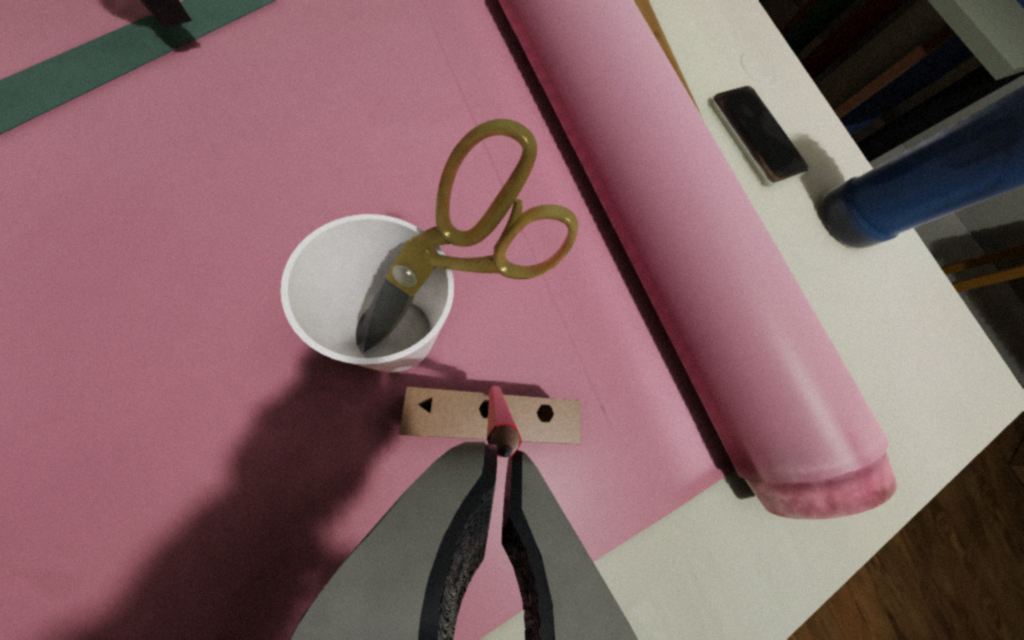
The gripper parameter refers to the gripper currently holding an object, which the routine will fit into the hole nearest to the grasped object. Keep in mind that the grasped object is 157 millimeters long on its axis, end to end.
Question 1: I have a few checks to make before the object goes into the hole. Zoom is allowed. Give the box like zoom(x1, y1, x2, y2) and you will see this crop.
zoom(450, 340, 550, 440)
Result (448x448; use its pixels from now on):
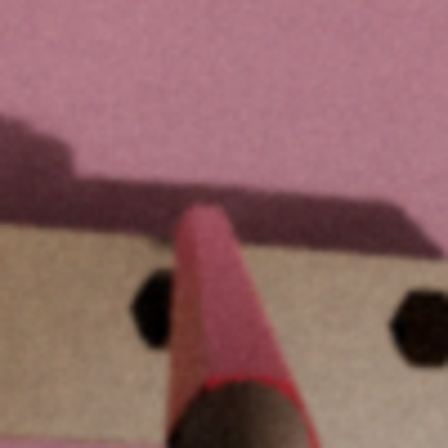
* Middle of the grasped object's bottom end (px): [203, 231]
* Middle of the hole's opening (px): [171, 309]
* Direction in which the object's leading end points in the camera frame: [-0.07, 0.14, 0.99]
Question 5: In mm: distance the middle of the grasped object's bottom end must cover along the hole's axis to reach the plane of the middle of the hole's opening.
Can't tell exactly from nearly end-on: roughly 0 to 7 mm. A look from the side would help.
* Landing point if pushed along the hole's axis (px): [200, 232]
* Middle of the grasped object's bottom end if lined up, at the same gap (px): [174, 309]
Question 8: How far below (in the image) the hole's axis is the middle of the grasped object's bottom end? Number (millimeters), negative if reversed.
-12
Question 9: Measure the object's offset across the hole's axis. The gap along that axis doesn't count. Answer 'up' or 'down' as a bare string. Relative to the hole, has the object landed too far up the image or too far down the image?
up
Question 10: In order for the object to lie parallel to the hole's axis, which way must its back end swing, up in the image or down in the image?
Up
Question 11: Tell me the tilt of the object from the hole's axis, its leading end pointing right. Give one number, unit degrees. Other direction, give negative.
9
